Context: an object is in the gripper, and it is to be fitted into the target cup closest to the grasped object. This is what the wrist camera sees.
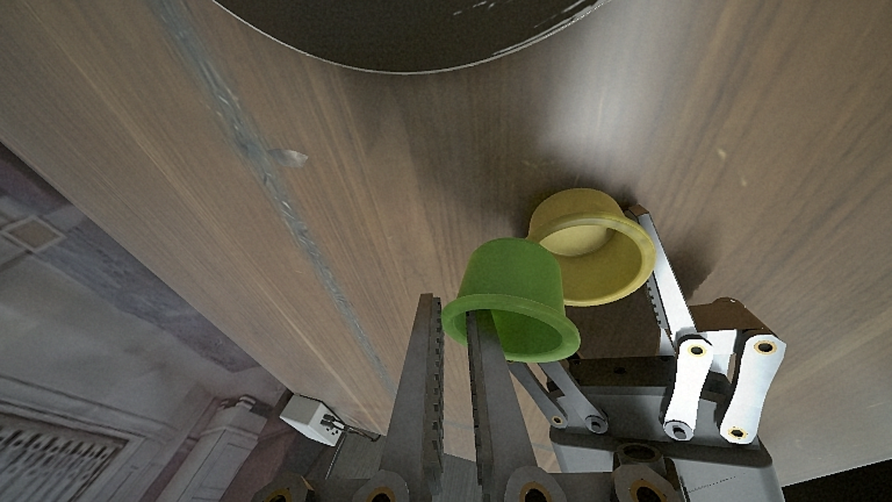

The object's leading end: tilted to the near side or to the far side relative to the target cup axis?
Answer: near side
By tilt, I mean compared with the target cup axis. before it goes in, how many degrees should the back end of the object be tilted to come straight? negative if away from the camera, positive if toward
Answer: +9°
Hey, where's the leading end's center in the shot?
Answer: [512, 264]
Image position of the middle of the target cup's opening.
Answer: [581, 268]
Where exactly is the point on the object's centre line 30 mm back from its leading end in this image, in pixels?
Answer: [505, 326]
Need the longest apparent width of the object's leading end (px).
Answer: 84 px
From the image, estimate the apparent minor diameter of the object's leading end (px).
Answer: 49 px
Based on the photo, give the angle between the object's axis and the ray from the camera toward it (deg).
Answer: 53°
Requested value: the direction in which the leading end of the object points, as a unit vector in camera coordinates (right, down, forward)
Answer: [0.24, -0.76, 0.60]
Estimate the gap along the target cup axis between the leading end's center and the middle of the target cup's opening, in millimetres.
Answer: 5 mm
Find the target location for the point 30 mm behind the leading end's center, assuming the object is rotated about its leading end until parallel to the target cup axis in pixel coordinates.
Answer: [507, 320]
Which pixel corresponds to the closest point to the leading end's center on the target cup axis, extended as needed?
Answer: [582, 275]
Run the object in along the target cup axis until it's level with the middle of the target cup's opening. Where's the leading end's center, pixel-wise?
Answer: [513, 257]
